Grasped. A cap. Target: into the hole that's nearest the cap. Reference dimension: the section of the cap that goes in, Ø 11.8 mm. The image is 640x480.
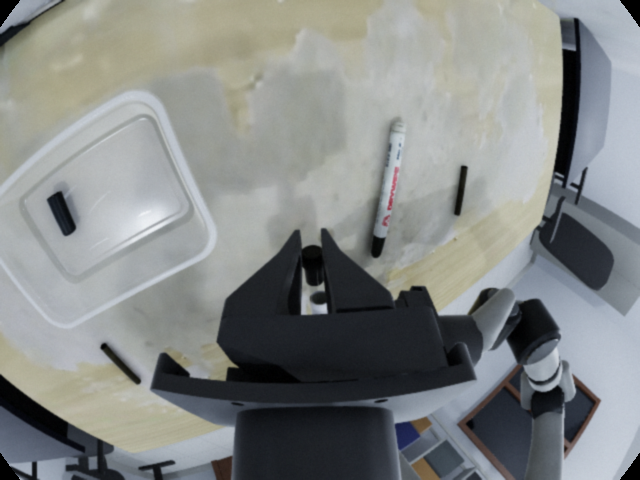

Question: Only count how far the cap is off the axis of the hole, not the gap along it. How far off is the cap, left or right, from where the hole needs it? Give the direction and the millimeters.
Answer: 2.1 mm left

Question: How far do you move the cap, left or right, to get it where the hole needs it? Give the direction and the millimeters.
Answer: 2.1 mm right
